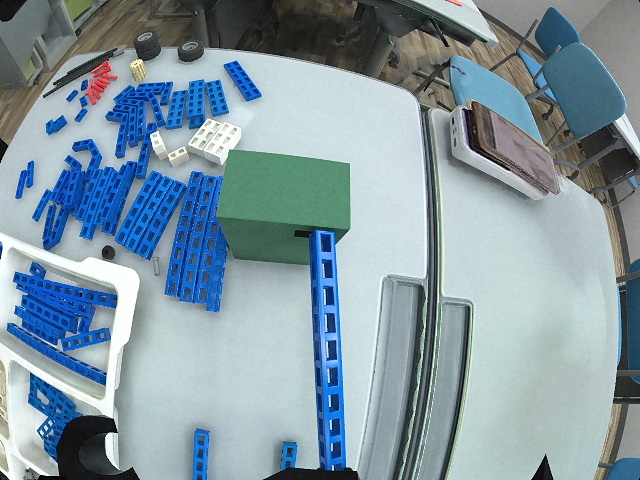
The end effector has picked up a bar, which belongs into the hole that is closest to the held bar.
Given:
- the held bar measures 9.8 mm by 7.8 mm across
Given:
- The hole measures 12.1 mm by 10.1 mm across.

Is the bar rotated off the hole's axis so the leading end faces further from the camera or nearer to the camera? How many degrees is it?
0°

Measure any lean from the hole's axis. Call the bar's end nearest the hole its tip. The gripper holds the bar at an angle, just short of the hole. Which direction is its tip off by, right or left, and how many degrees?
Left, 5 degrees

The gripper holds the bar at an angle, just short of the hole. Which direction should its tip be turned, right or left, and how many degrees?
Right, 5 degrees

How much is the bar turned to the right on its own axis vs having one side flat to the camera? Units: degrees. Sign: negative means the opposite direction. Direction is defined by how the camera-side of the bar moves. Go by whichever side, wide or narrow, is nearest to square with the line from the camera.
27

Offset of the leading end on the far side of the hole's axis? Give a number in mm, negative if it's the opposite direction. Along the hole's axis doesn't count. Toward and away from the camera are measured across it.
-5.6

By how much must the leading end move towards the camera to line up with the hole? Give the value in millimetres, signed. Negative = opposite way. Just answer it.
-5.6

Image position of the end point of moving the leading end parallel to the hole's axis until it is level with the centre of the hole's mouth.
[321, 231]

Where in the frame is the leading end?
[321, 233]

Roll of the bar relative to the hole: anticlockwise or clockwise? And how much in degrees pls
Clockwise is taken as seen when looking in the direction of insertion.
clockwise, 14°

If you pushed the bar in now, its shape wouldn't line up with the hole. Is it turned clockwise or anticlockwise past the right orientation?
It's turned clockwise past it.

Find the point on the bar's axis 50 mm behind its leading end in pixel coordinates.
[327, 344]

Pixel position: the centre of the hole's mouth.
[306, 234]

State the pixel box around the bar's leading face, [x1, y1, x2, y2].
[308, 229, 335, 236]

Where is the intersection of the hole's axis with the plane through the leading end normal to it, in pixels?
[306, 236]
